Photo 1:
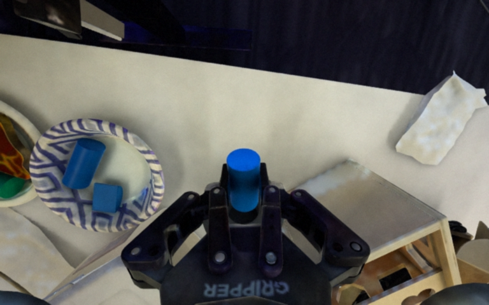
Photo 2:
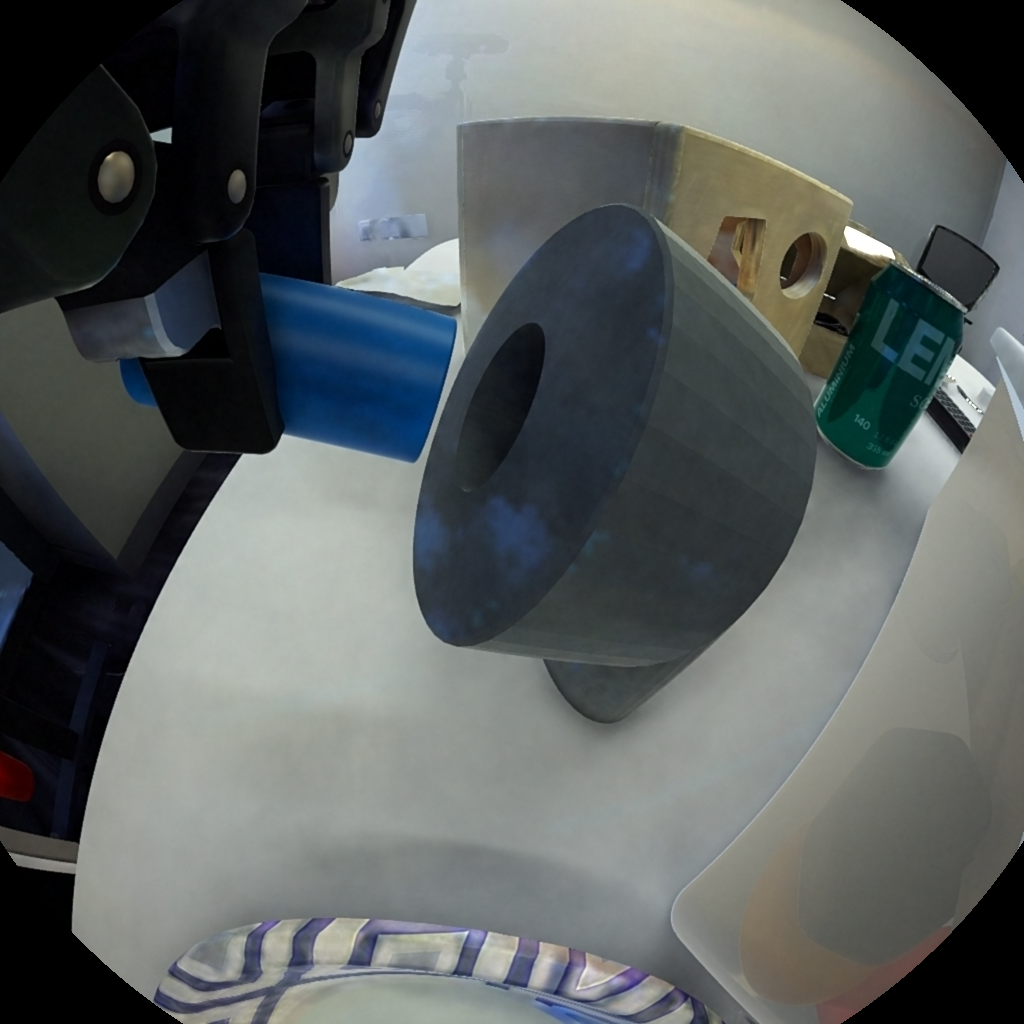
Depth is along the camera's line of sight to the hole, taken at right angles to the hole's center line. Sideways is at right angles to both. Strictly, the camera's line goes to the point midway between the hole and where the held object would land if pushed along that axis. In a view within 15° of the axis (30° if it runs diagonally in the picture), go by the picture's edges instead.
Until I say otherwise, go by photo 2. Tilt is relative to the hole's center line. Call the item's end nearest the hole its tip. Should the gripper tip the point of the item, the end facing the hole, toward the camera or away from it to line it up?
Away from it

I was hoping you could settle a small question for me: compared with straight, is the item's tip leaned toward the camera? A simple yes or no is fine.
Yes

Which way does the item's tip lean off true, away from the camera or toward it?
Toward

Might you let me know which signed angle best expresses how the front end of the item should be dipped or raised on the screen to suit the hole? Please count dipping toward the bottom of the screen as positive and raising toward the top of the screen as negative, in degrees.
+6°

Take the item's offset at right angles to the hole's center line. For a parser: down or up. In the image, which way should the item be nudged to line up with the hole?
up

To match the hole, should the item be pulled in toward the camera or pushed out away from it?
Pulled in

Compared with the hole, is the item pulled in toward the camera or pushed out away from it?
Pushed out

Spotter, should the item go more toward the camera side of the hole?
Yes
